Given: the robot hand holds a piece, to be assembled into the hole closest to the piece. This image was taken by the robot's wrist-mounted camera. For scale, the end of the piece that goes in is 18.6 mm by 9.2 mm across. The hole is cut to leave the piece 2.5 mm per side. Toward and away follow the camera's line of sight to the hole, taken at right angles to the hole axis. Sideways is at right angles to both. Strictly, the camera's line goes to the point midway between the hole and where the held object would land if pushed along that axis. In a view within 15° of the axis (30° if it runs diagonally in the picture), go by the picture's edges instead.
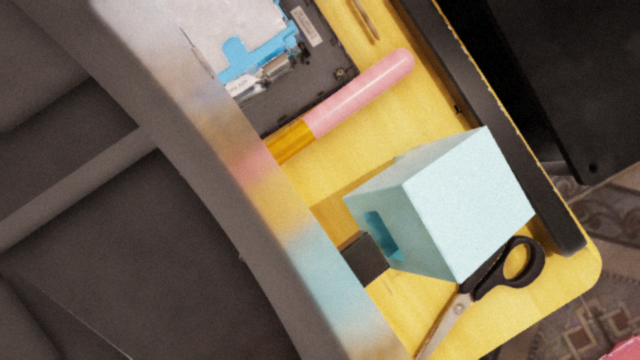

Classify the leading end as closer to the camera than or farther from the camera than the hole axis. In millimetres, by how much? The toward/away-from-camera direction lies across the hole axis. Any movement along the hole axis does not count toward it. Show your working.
Leading end at [375, 247], hole at [382, 235]
Gap along the axis ≈ 3.8 mm
Pushed straight in, it lands at [382, 242]
Its miss has a component of 4.4 px farther from the camera
Scale that way ≈ 0.95 px/mm
Offset = 4.4 / 0.95 = 4.6 mm
Answer: 4.6 mm farther

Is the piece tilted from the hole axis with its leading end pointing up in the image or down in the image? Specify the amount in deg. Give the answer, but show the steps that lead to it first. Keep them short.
Leading end at [375, 247]
10 mm back along its center line: [357, 261]
If it were straight, that would be at [357, 260]
The difference has a component of 0.0 px down in the image
At about 2.48 px/mm, that's 0.0 / 2.48 = 0.0 mm
Its rear end leans asin(0.0 / 10) = 0° that way
Answer: 0 degrees

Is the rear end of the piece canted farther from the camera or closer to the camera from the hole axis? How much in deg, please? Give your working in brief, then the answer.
If it were straight, the piece would be seen about 68° from end-on
It's seen about 78° from end-on
Its rear end leans 78 - 68 = 10° farther from the camera, so its leading end points closer to the camera
Answer: 10 degrees farther

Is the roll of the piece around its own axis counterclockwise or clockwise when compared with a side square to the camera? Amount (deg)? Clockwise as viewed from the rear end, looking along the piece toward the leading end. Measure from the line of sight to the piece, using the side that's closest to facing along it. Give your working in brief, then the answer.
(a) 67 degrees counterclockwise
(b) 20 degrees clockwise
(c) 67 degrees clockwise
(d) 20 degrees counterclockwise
Across its leading end, its midline runs from [364, 229] to [387, 264]
Square to the camera, that would run from [362, 230] to [389, 264]
So it's rolled about 20° clockwise
Answer: b
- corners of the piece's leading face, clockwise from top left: [360, 228], [367, 231], [391, 266], [382, 262]
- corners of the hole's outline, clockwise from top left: [361, 212], [376, 210], [406, 261], [387, 258]
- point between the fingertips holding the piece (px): [319, 296]
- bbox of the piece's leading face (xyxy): [360, 228, 391, 266]
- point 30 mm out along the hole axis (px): [325, 278]
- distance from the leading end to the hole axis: 5.0 mm
